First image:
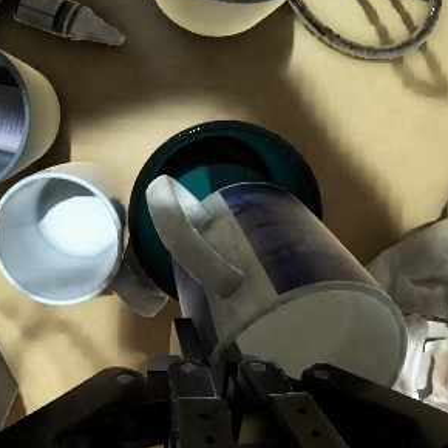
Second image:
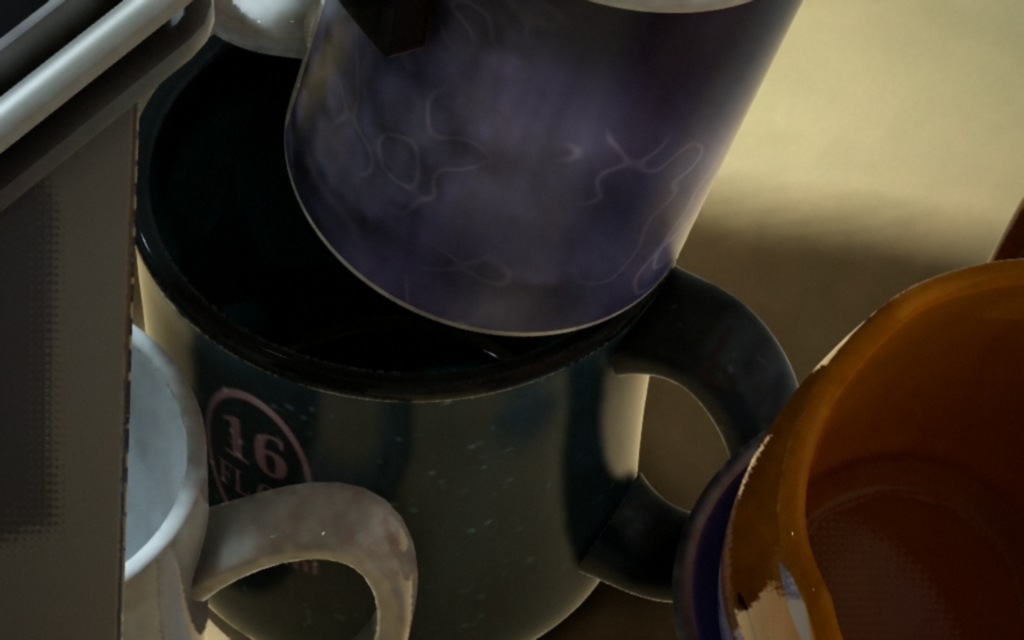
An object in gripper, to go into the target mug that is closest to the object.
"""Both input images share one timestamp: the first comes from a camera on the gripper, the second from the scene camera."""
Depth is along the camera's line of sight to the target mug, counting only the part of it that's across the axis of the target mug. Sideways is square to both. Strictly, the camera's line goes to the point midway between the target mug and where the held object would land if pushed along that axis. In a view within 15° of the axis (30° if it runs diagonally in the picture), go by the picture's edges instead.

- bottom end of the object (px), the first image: (245, 253)
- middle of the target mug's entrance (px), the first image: (228, 222)
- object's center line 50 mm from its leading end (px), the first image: (275, 310)
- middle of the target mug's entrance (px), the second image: (410, 174)
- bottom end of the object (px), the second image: (488, 165)
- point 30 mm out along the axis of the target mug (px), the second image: (415, 56)
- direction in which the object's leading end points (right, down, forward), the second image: [-0.24, 0.57, 0.78]
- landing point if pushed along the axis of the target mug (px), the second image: (486, 204)
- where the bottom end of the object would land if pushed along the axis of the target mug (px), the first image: (242, 247)
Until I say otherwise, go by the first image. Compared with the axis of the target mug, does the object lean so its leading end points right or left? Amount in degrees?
left, 1°
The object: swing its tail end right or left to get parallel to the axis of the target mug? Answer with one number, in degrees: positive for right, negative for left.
-1
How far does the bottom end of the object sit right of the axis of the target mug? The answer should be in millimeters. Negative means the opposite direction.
0
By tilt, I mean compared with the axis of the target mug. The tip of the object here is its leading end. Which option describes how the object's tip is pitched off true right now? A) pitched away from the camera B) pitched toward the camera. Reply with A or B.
B
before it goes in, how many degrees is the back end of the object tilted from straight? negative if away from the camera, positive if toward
-12°
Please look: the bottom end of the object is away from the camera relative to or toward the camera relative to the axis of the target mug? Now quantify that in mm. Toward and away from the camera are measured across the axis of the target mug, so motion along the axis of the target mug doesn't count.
away, 15 mm
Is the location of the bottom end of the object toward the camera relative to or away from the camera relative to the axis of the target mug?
away
